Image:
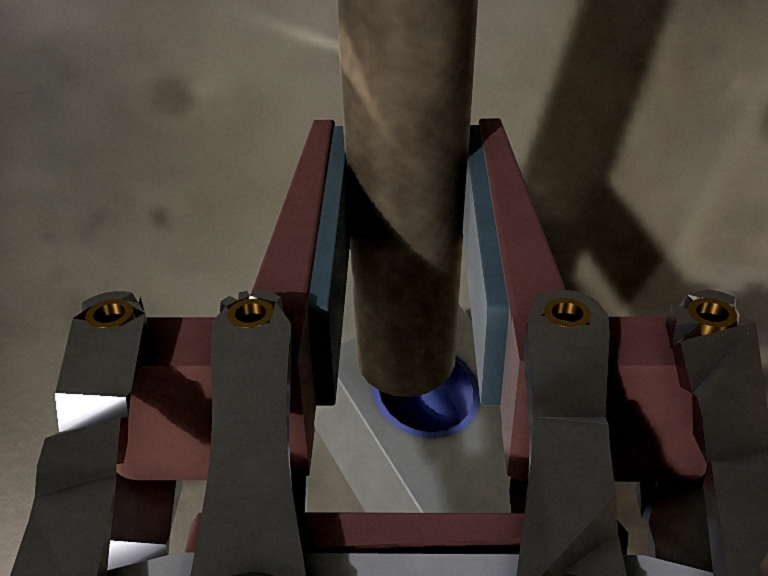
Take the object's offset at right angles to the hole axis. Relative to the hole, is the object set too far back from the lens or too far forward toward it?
Too far forward toward the lens, 6.2 mm.

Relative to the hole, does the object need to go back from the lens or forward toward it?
Back from the lens, 6.2 mm.

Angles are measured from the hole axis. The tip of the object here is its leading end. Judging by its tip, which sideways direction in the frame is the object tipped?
Right

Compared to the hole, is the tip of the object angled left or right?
Right.

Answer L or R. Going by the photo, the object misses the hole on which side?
L
